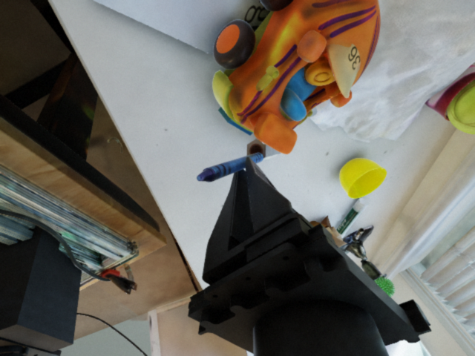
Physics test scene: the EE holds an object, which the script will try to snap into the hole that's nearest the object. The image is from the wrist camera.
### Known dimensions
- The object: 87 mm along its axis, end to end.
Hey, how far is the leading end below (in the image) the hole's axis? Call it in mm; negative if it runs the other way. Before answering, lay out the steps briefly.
Leading end at (258, 157), hole at (256, 150)
Gap along the axis ≈ 2.1 mm
Pushed straight in, it lands at (259, 157)
Its miss has a component of 7.0 px down in the image
Scale that way ≈ 1.16 px/mm
Offset = 7.0 / 1.16 = 6.0 mm
Final answer: 6.0
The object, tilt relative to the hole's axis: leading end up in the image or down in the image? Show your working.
Leading end at (258, 157)
50 mm back along its center line: (231, 167)
If it were straight, that would be at (229, 165)
The difference has a component of 2.1 px down in the image
At about 1.48 px/mm, that's 2.1 / 1.48 = 1.4 mm
Its rear end leans asin(1.4 / 50) = 2° that way, so its leading end points up in the image
Final answer: Up
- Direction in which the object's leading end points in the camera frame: [0.45, -0.20, 0.87]
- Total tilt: 2°
